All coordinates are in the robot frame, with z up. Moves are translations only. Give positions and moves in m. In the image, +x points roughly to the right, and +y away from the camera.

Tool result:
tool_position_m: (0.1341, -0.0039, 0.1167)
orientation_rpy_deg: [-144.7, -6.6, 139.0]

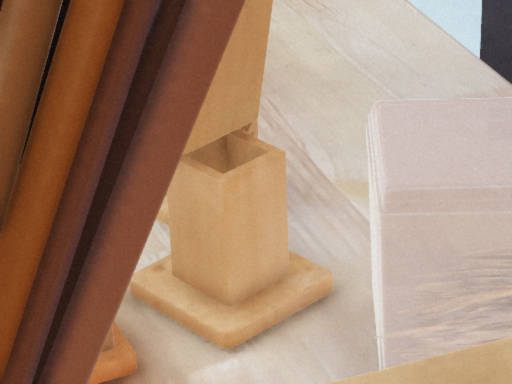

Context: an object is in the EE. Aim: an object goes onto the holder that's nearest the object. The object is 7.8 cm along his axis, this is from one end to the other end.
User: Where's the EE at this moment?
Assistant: (0.1341, -0.0039, 0.1167)
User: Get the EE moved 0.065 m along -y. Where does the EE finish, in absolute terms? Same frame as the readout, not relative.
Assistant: (0.1341, -0.0689, 0.1167)
